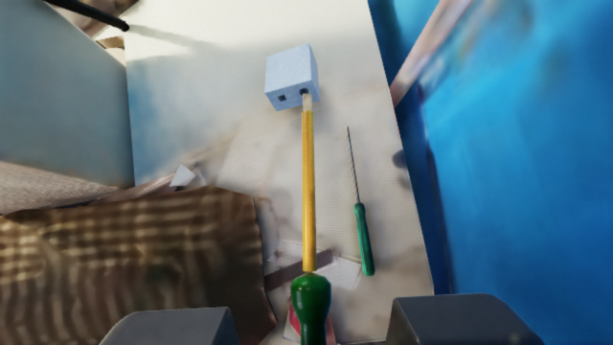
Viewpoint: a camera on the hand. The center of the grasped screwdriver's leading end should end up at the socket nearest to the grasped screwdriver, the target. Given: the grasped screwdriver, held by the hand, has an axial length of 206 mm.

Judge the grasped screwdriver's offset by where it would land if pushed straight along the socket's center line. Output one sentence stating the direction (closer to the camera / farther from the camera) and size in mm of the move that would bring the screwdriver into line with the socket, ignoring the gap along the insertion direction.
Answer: Move it 3.2 mm farther from the camera.
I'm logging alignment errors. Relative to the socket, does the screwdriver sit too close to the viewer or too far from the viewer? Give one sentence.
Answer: It sits too close to the viewer.
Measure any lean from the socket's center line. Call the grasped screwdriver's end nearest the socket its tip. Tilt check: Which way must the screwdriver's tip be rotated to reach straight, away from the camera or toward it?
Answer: The tip must be rotated 9° away from the camera.
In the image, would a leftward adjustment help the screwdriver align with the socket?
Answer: Yes
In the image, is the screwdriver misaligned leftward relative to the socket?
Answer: No
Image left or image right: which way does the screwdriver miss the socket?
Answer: Image right
